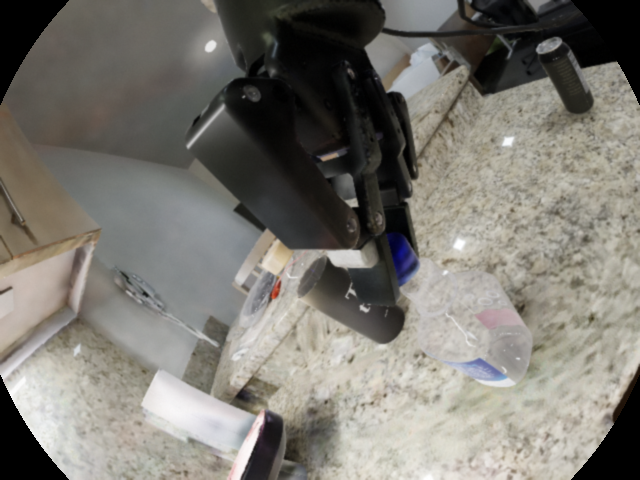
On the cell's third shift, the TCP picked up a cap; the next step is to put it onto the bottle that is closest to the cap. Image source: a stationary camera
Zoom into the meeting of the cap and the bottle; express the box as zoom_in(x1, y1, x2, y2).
zoom_in(340, 240, 450, 350)
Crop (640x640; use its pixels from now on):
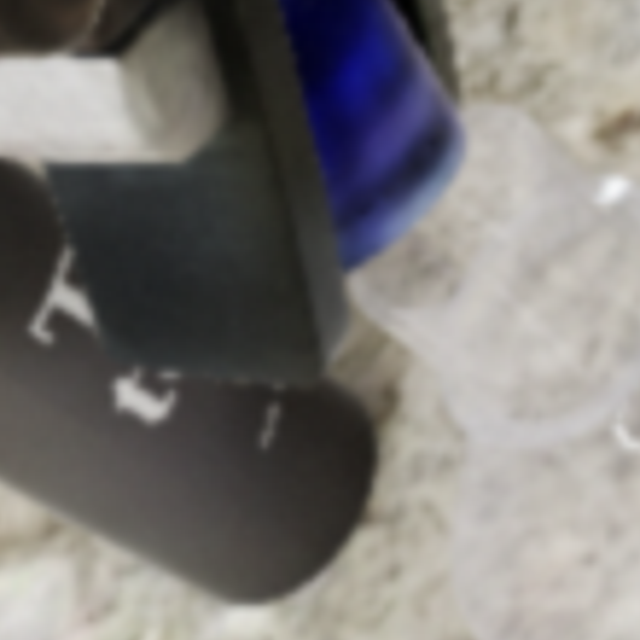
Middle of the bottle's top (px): (443, 212)
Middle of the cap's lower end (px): (323, 208)
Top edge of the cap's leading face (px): (455, 117)
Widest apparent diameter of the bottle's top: 255 px
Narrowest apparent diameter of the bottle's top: 154 px
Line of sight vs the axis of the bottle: 52 degrees
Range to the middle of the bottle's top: 14.1 cm
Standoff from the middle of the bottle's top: 12.8 mm
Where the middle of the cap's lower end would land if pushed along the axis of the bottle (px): (407, 273)
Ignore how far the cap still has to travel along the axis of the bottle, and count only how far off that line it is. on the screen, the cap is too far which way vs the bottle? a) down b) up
a
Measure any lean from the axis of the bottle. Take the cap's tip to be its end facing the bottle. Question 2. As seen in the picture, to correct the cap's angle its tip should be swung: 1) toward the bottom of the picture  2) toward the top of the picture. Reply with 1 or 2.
2
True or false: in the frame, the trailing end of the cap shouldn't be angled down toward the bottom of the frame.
False
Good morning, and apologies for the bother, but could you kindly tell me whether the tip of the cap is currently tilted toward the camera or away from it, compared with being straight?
Toward
